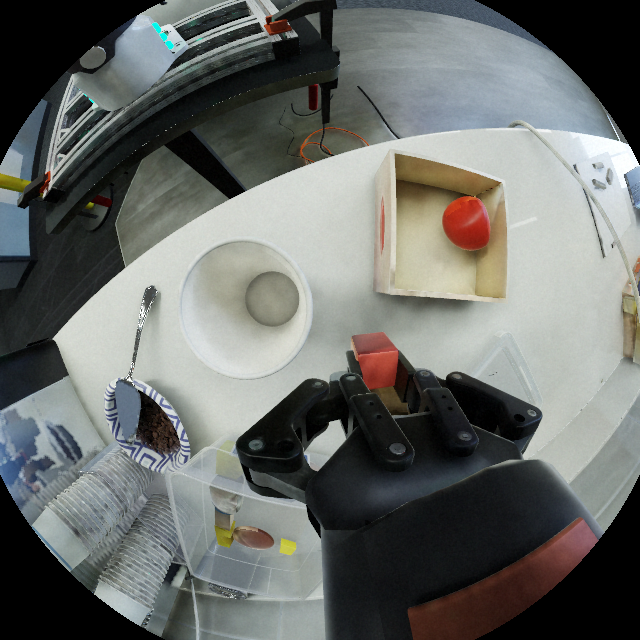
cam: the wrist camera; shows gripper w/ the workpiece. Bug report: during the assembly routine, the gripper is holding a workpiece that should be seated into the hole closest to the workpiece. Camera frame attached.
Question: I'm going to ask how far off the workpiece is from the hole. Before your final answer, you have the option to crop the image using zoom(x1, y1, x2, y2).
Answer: zoom(220, 260, 430, 470)
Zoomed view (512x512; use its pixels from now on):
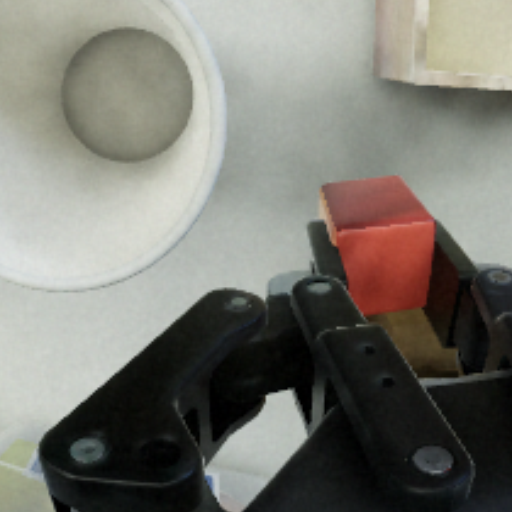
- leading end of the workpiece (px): [371, 285]
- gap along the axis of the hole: 11.4 mm
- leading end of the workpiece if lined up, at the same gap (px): [434, 272]
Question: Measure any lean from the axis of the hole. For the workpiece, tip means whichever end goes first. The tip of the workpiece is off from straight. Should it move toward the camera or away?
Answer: toward
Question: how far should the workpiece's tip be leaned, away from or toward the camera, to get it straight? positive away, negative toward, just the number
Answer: -7.8°
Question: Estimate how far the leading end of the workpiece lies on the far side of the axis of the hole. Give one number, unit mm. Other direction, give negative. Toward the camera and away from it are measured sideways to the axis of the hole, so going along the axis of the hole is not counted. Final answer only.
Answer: -16.6
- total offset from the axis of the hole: 25.2 mm
